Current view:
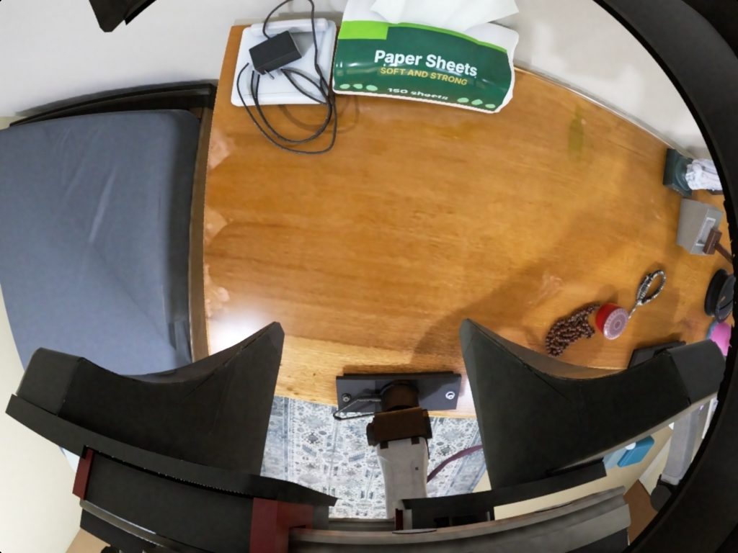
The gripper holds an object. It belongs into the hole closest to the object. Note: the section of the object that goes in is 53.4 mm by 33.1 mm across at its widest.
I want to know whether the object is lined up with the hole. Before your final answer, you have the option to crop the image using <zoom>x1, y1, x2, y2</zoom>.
<zoom>630, 180, 730, 280</zoom>
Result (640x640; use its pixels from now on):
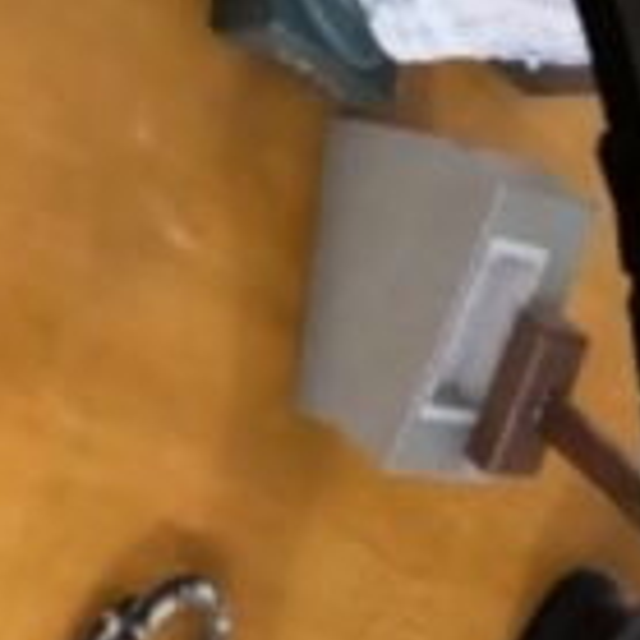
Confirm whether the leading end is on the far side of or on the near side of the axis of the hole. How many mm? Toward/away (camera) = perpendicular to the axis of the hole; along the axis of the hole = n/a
Hard to tell from this view: somewhere between 25.0 mm to the far side and 39.0 mm to the far side. A closer look or another angle would help.
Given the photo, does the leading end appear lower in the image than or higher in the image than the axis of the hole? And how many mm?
6.9 mm lower
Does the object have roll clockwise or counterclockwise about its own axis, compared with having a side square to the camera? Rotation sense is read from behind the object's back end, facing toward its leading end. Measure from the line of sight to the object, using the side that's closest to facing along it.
Counterclockwise
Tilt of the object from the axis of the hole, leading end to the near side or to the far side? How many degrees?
4° to the far side
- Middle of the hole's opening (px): (485, 333)
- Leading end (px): (514, 386)
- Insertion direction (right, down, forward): [0.05, -0.60, 0.80]
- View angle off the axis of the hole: 61°
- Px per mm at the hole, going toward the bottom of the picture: 3.0
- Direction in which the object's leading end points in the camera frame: [0.11, -0.58, 0.81]
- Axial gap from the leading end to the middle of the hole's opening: 3.5 mm
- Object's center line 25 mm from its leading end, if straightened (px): (562, 429)
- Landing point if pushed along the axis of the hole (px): (508, 380)
